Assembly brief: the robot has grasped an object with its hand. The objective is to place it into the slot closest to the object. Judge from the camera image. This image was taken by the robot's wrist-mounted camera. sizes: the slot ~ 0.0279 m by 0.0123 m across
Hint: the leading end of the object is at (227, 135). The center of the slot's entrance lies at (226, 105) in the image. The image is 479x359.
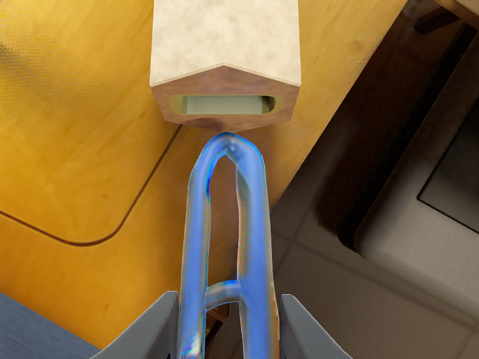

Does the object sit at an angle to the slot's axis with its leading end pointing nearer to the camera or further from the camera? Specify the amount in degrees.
4° further
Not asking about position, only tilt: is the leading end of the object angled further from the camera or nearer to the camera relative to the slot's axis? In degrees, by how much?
4° further
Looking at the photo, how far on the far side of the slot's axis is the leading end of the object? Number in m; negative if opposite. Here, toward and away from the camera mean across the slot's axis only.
0.0027
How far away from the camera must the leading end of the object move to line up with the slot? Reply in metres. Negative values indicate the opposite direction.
-0.0027
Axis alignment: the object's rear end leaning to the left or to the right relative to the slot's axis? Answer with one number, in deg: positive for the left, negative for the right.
0
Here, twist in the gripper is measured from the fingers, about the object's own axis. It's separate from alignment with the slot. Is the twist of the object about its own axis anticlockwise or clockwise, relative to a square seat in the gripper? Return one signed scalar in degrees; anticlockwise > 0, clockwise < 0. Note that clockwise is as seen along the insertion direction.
0
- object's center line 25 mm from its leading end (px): (226, 220)
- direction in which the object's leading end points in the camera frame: [0.00, -0.94, 0.33]
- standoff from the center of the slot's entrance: 0.0081 m
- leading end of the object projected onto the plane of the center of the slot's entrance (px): (227, 109)
